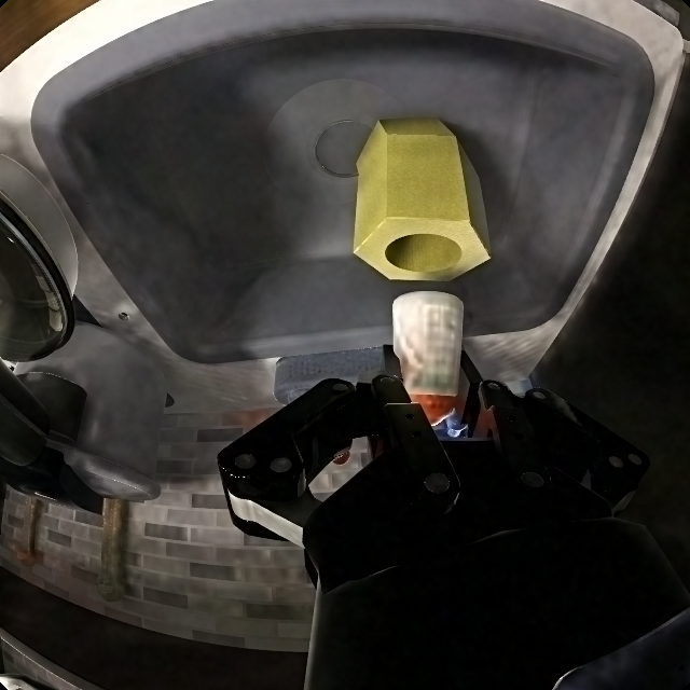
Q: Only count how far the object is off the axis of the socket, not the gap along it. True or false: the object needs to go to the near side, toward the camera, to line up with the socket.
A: True
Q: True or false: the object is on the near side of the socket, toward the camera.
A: False
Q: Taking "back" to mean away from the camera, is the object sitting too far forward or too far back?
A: too far back
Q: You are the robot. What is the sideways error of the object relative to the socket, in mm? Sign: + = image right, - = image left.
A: +1.8 mm
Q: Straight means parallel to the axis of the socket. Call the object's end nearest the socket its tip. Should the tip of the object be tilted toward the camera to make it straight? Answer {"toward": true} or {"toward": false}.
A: {"toward": false}
